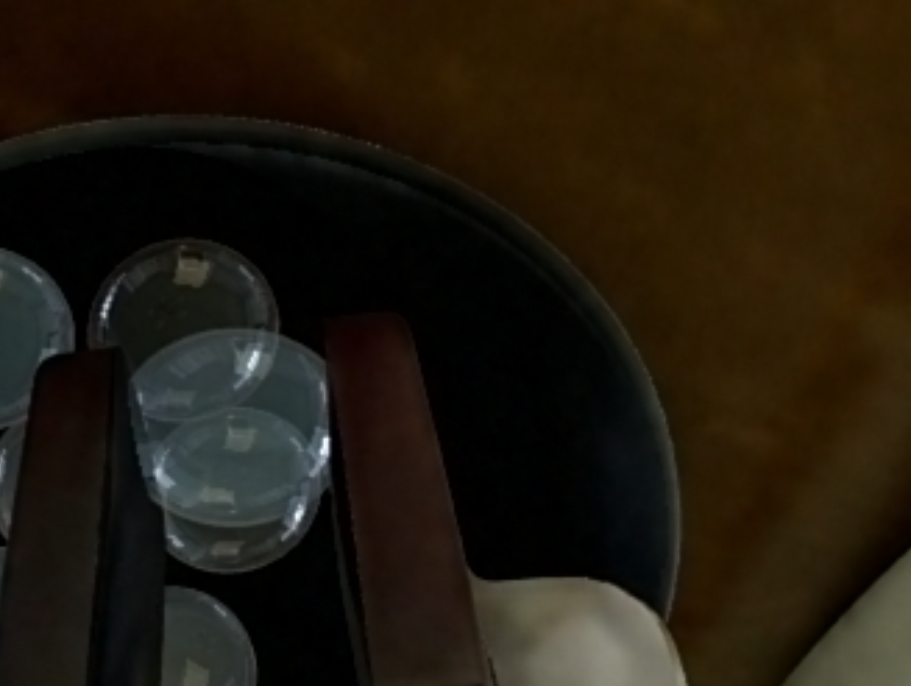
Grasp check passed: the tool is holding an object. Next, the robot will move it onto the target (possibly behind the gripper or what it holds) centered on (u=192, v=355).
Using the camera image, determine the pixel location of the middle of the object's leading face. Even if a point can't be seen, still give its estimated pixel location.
(233, 402)
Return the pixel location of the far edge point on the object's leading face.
(264, 475)
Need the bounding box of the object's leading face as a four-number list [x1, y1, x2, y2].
[125, 316, 341, 479]
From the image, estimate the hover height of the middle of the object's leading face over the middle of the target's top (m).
0.0160 m
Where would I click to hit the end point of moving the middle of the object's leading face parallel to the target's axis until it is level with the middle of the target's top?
(204, 328)
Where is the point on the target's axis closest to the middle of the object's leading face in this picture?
(219, 432)
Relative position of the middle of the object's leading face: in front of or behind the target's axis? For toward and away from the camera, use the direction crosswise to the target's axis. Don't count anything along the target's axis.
in front
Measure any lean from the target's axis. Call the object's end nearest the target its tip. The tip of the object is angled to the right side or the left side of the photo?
It is angled to the right side.
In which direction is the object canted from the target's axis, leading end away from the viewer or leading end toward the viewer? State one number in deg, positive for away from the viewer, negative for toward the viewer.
-12
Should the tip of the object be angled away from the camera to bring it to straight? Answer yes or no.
yes
